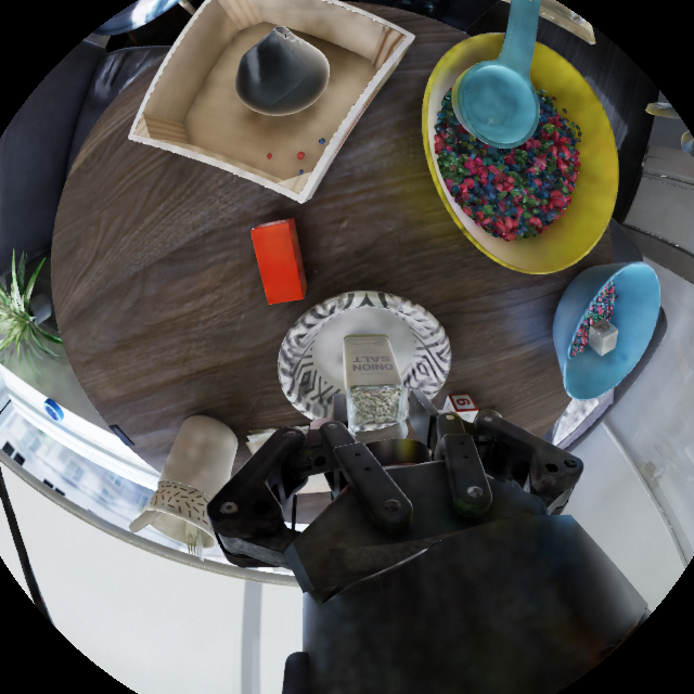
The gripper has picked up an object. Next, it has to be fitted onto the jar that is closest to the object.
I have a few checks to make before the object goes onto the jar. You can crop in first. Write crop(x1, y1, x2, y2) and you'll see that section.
crop(260, 320, 480, 540)
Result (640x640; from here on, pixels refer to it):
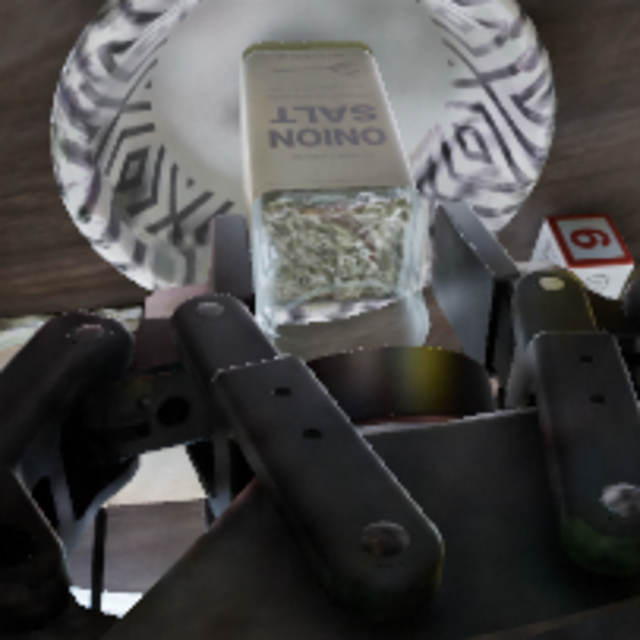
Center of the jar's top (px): (347, 336)
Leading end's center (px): (368, 404)
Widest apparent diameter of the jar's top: 167 px
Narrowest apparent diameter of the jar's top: 102 px
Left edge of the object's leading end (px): (246, 419)
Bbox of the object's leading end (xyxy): [244, 344, 490, 449]
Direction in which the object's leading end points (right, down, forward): [-0.04, -0.67, 0.74]
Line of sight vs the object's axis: 66 degrees
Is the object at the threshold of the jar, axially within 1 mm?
No
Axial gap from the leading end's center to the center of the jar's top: 3.68 cm
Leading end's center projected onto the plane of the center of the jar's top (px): (342, 260)
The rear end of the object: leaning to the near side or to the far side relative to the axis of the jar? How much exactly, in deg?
Far side, 9 degrees
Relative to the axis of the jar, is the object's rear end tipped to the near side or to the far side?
Far side
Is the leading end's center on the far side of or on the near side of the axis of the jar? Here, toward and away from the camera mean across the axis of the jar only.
Near side
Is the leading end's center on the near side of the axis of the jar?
Yes
